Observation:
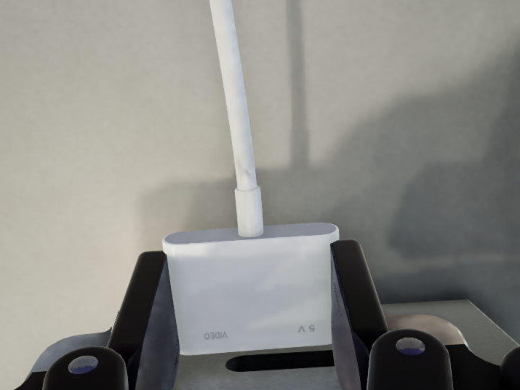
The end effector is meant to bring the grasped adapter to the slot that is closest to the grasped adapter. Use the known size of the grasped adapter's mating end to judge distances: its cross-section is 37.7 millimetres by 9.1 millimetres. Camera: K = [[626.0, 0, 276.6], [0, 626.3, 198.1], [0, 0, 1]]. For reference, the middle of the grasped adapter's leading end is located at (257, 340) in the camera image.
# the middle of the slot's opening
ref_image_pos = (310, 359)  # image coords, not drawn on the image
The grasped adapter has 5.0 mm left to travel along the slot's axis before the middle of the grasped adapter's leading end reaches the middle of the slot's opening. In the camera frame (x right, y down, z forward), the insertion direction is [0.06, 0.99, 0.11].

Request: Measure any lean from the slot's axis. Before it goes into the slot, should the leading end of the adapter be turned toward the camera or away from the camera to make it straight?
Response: toward
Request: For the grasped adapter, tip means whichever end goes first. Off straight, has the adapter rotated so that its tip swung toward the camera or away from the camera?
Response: Away from the camera
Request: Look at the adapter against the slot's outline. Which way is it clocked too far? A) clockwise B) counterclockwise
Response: B
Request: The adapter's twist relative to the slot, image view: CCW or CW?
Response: CCW
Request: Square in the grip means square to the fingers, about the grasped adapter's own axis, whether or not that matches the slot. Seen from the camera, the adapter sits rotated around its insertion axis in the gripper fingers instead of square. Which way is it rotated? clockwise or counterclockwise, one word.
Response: counterclockwise
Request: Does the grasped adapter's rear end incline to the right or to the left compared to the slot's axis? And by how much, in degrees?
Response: 1.1 degrees right
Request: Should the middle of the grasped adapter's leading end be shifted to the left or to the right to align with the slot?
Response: right
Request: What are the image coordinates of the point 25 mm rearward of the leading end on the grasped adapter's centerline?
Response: (251, 237)
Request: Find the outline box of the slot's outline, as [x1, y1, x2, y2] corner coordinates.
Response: [225, 347, 395, 371]
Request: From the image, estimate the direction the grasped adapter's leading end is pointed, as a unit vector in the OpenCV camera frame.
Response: [0.04, 0.96, 0.29]
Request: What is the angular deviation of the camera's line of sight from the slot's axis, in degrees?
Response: 69.4
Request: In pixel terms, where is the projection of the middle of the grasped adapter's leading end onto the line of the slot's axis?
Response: (309, 337)
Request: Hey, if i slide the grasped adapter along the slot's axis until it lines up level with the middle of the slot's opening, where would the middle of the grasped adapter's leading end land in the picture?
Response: (258, 362)
